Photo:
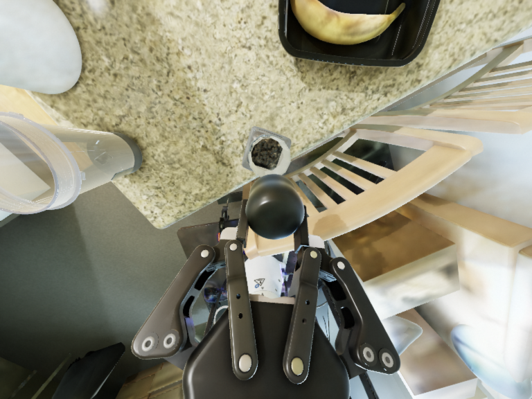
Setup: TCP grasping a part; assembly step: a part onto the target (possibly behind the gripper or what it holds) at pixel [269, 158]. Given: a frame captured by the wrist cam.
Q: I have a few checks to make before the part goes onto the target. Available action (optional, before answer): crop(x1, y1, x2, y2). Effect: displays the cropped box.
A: crop(210, 100, 390, 280)
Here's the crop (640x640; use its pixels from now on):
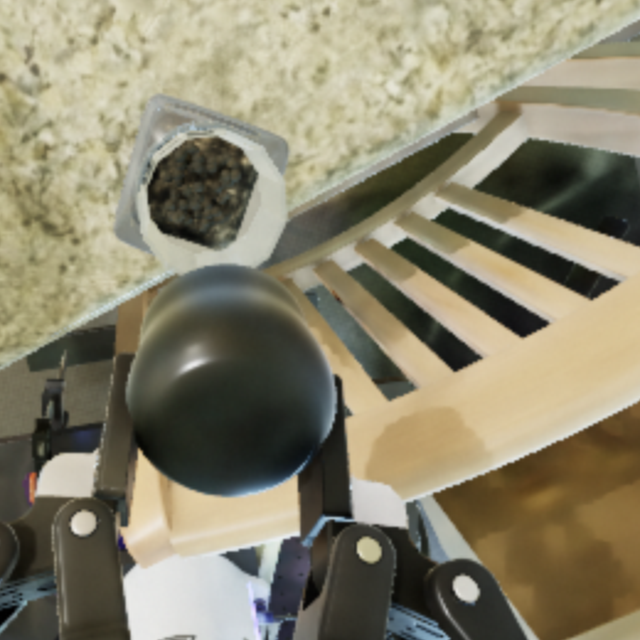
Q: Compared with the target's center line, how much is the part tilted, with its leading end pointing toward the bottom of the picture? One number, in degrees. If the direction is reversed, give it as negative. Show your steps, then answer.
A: Leading end at (223, 342)
30 mm back along its center line: (230, 405)
If it were straight, that would be at (236, 386)
The difference has a component of 19.0 px toward the bottom of the picture
At about 3.91 px/mm, that's 19.0 / 3.91 = 4.9 mm
Its rear end leans asin(4.9 / 30) = 9° that way, so its leading end points toward the top of the picture
=> -9
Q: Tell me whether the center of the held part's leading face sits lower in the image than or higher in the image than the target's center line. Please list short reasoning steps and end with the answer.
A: Leading end at (223, 342), target at (212, 210)
Gap along the axis ≈ 7.2 mm
Pushed straight on, it lands at (221, 333)
Its miss has a component of 123.5 px toward the bottom of the picture
Scale that way ≈ 3.53 px/mm
Offset = 123.5 / 3.53 = 35.0 mm
=> lower
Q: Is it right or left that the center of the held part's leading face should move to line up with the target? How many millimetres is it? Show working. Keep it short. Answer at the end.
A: Leading end at (223, 342), target at (212, 210)
Gap along the axis ≈ 7.2 mm
Pushed straight on, it lands at (221, 333)
Its miss has a component of 9.7 px right
Scale that way ≈ 3.58 px/mm
Offset = 9.7 / 3.58 = 2.7 mm
=> 2.7 mm left
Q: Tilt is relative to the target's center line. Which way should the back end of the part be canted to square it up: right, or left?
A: It should be canted right.
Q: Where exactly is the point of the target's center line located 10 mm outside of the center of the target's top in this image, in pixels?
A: (216, 215)
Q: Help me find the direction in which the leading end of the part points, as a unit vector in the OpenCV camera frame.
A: [-0.02, -0.51, 0.86]
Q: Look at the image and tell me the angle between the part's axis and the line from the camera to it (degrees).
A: 30
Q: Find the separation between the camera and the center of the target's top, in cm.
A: 15.8 cm
